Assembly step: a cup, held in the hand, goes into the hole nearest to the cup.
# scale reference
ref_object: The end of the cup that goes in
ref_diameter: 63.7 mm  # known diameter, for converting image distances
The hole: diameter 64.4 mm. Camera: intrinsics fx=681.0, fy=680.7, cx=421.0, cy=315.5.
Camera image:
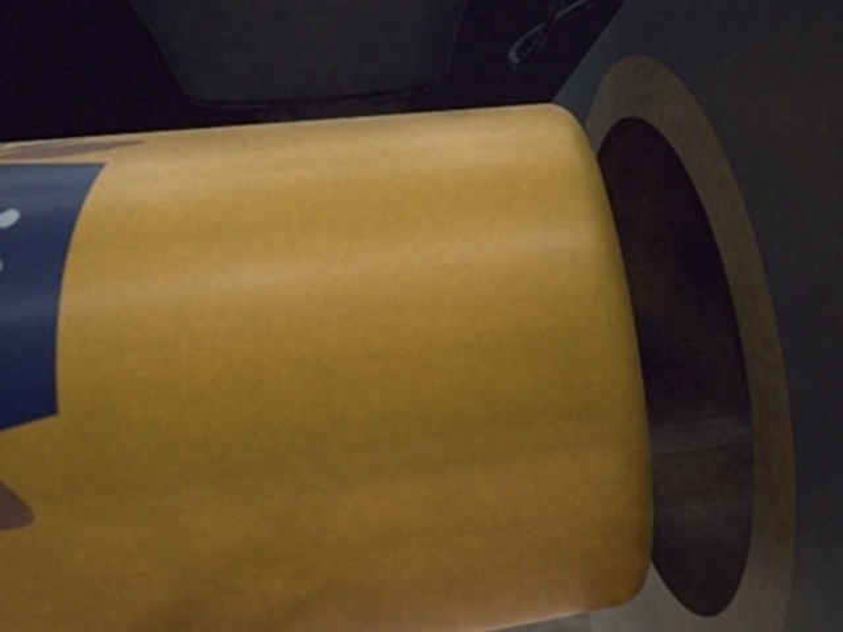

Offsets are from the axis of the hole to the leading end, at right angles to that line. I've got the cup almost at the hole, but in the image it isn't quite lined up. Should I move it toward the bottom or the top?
bottom
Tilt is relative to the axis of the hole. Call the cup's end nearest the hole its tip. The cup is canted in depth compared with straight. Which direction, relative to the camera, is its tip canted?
Toward the camera
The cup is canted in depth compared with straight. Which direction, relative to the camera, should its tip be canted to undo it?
Away from the camera
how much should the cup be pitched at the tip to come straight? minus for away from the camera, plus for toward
-5°
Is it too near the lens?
Yes
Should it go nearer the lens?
No
